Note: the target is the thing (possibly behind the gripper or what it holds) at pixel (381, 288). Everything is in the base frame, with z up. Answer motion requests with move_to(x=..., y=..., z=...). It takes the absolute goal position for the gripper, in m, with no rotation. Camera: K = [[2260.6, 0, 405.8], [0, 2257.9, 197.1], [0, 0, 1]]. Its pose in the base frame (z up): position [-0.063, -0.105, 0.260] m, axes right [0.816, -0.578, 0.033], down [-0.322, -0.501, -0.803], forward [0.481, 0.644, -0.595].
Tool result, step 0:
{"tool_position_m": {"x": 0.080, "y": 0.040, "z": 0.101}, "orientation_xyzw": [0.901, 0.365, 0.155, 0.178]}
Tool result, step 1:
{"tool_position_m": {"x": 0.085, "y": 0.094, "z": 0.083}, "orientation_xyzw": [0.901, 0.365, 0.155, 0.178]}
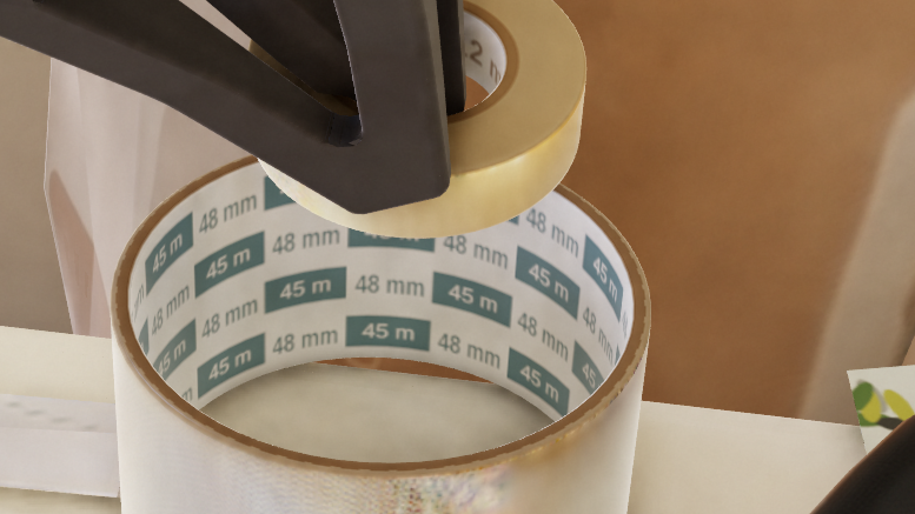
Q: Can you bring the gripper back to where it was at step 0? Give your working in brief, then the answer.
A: Now at {"x": 0.085, "y": 0.094, "z": 0.083}
Move by {"x": -0.005, "y": -0.054, "z": 0.018}
x: 0.085 - 0.005 = 0.080
y: 0.094 - 0.054 = 0.040
z: 0.083 + 0.018 = 0.101
=> move_to(x=0.080, y=0.040, z=0.101)
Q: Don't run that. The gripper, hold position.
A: move_to(x=0.085, y=0.094, z=0.083)
